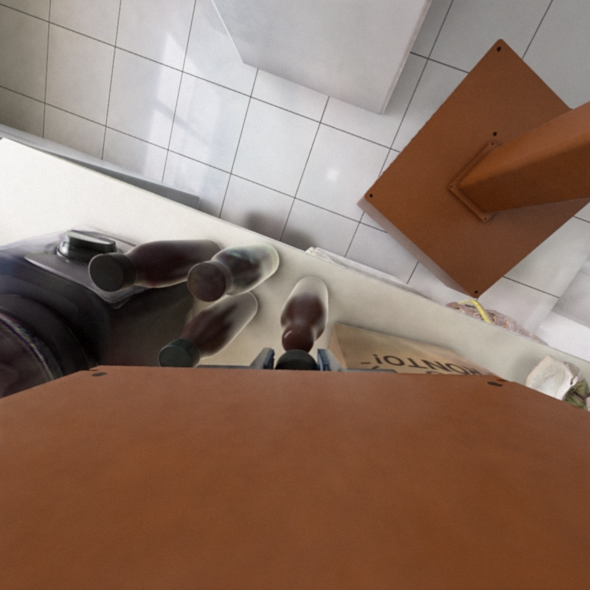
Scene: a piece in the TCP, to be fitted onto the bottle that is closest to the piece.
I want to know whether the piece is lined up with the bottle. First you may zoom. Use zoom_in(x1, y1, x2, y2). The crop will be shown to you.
zoom_in(250, 310, 350, 410)
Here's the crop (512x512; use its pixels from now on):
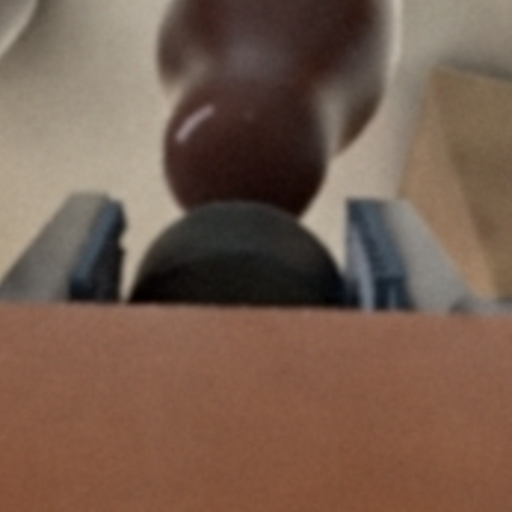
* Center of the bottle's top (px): (239, 176)
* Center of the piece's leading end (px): (240, 300)
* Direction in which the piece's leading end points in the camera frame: [0.11, -0.23, 0.97]
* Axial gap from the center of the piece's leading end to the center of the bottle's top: 14.5 mm
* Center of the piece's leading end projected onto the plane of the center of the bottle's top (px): (251, 250)

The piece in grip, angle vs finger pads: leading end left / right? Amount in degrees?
Can't tell exactly from this view: probably between 8° left and 45° right. I'd look again from closer, or from another side.

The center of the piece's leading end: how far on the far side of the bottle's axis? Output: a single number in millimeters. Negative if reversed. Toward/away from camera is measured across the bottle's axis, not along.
+11.8

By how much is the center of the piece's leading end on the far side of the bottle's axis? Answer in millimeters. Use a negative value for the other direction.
+11.8
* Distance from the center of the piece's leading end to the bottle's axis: 12.7 mm
